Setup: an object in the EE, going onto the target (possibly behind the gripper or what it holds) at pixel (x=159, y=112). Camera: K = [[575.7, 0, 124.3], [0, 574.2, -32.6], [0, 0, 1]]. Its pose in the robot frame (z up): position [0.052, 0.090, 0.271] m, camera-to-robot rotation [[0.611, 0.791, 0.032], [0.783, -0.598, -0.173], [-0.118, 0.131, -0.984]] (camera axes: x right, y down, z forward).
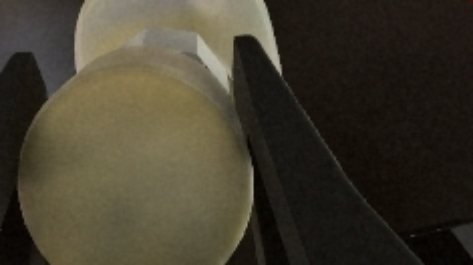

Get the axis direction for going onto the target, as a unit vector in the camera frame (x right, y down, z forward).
[0.12, -0.13, 0.98]
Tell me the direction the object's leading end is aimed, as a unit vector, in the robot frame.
[0.10, -0.09, -0.99]
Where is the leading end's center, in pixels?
(144, 142)
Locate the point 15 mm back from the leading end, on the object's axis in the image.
(136, 172)
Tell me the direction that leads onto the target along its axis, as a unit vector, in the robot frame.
[0.00, 0.00, -1.00]
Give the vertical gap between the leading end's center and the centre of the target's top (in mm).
15.7 mm
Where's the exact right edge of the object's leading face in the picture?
(241, 162)
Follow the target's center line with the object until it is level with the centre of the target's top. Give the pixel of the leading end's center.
(150, 109)
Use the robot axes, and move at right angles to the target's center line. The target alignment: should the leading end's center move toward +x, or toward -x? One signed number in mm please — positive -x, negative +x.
-1.6
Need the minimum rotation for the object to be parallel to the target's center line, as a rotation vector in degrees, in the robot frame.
[5, 6, 0]
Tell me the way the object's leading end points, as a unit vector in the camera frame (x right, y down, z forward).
[0.11, 0.01, 0.99]
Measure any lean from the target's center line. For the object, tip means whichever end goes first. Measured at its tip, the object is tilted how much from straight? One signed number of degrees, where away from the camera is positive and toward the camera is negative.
+7.9°
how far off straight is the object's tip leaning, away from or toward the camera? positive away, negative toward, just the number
+7.9°
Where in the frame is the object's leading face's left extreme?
(49, 123)
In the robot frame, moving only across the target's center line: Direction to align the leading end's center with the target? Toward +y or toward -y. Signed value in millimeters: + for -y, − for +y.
-1.1
